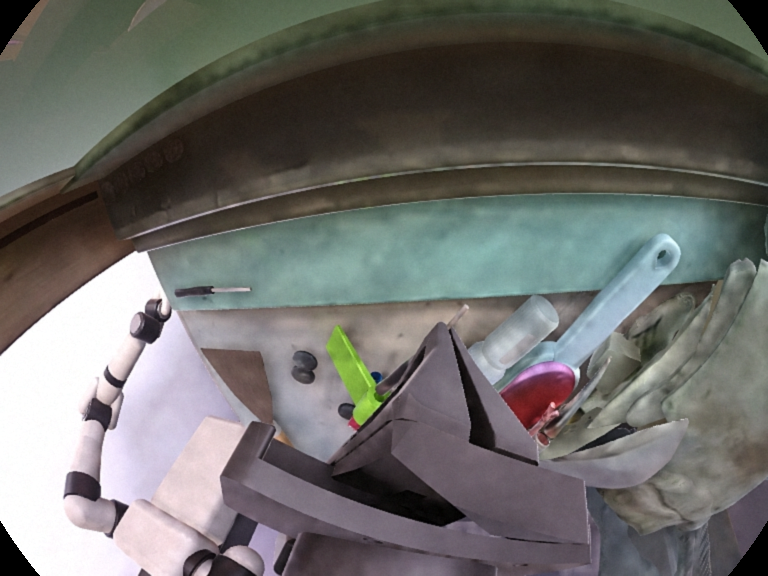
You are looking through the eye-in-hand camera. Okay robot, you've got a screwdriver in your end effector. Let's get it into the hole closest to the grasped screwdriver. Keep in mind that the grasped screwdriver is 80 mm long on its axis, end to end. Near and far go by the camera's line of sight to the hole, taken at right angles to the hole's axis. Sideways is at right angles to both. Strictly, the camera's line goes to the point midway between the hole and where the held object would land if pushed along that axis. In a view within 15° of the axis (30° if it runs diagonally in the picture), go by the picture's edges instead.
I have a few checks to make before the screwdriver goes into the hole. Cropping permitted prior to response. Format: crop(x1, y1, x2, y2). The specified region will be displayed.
crop(320, 320, 420, 420)
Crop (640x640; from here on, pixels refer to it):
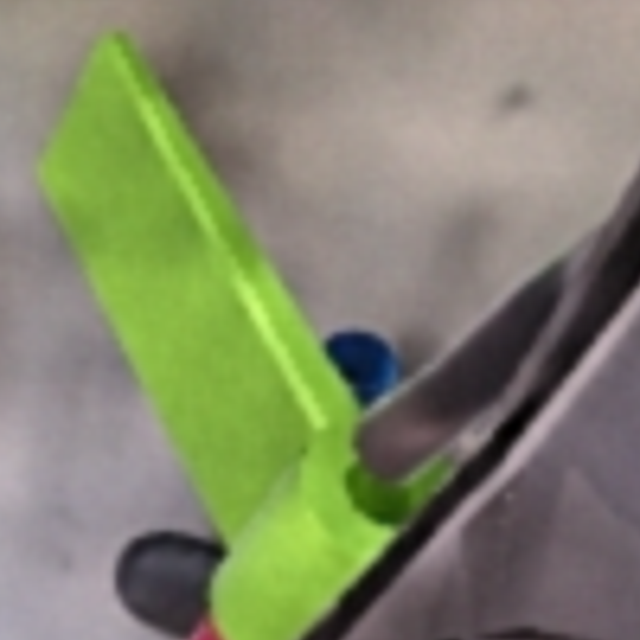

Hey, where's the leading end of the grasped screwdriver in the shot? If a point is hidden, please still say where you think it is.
(386, 448)

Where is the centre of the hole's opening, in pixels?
(386, 493)

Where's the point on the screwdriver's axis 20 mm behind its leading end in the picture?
(511, 358)

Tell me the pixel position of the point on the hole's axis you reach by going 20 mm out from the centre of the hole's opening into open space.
(476, 376)

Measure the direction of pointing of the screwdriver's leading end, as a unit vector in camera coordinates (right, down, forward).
[-0.54, 0.61, 0.58]

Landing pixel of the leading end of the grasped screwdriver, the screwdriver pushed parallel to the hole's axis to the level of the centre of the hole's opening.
(345, 501)

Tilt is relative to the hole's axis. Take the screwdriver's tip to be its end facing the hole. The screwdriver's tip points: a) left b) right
a

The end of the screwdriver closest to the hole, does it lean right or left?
It leans left.

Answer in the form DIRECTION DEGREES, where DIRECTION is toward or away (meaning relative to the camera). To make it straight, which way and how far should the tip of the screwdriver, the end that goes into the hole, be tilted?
toward 3

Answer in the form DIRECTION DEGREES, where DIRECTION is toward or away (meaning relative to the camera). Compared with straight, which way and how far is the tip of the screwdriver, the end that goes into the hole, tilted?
away 3

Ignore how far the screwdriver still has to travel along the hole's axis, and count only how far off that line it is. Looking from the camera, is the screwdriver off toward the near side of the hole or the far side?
Near side

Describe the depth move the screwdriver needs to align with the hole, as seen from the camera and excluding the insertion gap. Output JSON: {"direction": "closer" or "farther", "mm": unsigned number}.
{"direction": "farther", "mm": 4.1}

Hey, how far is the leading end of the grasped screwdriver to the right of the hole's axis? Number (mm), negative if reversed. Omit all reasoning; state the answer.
-2.6

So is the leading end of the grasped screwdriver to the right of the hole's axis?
no
